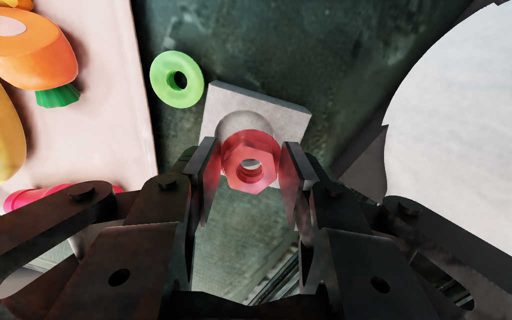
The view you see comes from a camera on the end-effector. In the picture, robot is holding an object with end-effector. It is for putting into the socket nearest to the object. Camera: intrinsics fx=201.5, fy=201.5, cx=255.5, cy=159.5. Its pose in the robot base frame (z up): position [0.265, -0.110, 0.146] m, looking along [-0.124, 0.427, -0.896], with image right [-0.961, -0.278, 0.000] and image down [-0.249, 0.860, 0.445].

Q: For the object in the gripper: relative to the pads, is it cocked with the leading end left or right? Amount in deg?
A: 0°
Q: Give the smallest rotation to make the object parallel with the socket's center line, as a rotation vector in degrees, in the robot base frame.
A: [-1, 1, 0]
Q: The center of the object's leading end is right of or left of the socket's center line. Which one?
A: right
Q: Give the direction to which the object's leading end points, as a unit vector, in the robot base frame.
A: [0.01, 0.02, -1.00]
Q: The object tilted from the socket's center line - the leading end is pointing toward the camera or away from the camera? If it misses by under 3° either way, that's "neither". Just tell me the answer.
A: neither
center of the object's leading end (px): (250, 159)
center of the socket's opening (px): (244, 140)
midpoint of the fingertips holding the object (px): (250, 163)
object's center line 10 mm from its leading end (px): (250, 168)
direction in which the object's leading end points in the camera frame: [-0.01, -0.43, 0.90]
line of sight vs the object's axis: 26°
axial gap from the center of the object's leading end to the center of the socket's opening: 28 mm
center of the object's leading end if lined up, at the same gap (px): (241, 159)
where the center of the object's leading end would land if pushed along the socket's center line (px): (251, 140)
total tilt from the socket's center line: 1°
